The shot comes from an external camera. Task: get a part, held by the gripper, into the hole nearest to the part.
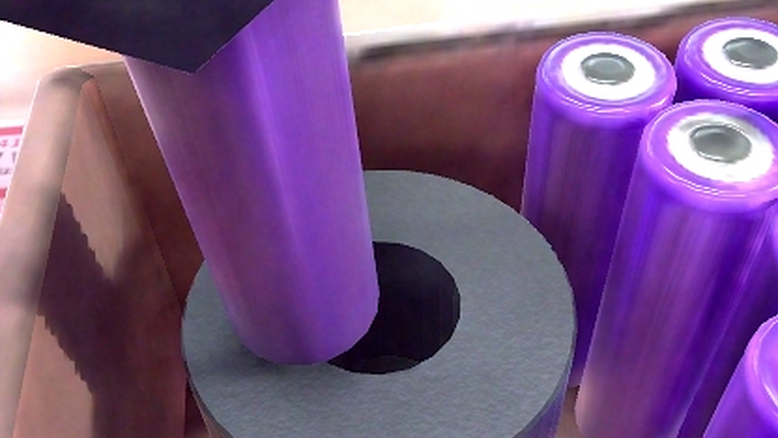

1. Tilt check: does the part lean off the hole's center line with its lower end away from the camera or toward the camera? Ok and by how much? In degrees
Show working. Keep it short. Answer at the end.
If it were straight, the part would be seen about 38° from end-on
It's seen about 35° from end-on
Its top leans 38 - 35 = 3° toward the camera, so its lower end points away from the camera
=> away, 3 degrees
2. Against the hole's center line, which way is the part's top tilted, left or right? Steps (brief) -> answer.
Lower end at [305, 304]
30 mm back along its center line: [257, 125]
If it were straight, that would be at [269, 111]
The difference has a component of 12.4 px left
At about 10.74 px/mm, that's 12.4 / 10.74 = 1.2 mm
Its top leans asin(1.2 / 30) = 2° that way, so its lower end points right
=> left
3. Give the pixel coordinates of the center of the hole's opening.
[377, 303]
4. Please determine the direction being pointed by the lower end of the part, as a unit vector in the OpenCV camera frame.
[0.07, 0.60, 0.79]
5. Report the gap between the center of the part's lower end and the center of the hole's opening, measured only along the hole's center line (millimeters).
2.2 mm
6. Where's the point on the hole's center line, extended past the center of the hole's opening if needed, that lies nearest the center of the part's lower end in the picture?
[376, 292]
